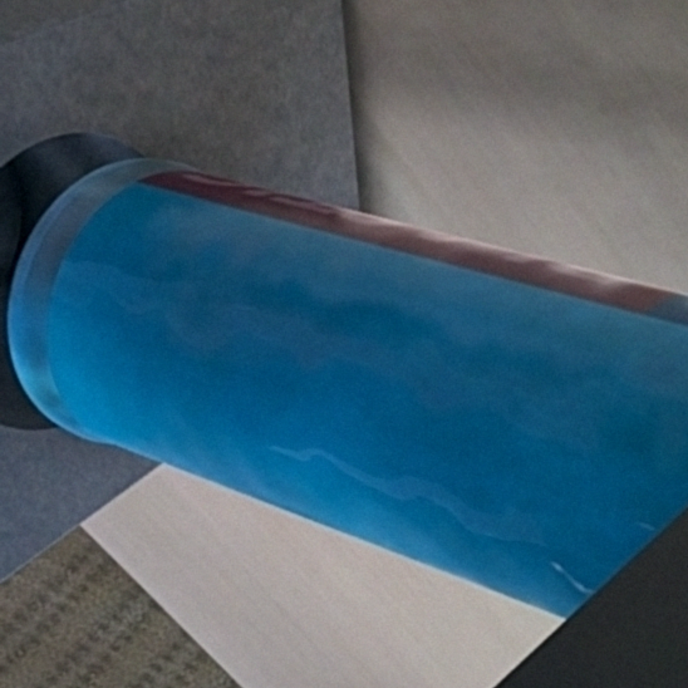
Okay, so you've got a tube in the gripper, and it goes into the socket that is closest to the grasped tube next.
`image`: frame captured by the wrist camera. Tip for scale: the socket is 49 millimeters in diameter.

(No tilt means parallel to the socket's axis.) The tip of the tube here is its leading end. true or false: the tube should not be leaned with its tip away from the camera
true
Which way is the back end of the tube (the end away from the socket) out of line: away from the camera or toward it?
Toward it
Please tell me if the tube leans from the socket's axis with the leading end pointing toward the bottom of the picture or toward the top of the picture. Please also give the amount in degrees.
1° down
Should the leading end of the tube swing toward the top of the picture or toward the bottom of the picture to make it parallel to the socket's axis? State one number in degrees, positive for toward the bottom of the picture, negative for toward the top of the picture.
-1
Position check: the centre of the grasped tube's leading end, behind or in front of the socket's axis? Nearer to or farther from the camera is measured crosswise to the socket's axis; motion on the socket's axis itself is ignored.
behind
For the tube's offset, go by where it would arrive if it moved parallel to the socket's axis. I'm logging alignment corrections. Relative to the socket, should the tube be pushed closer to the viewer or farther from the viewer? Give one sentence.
It should be pushed closer to the viewer.
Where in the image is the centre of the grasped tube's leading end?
(127, 297)
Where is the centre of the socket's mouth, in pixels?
(69, 283)
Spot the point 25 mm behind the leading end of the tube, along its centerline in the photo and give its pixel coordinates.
(239, 332)
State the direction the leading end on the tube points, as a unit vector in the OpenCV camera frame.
[-0.86, -0.24, 0.45]
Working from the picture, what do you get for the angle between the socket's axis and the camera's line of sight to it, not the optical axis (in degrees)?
46
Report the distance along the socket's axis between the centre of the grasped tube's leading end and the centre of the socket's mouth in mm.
6.6 mm
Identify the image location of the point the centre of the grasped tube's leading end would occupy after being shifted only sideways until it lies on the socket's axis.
(100, 293)
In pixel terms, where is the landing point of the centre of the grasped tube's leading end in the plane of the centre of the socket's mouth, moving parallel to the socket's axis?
(97, 287)
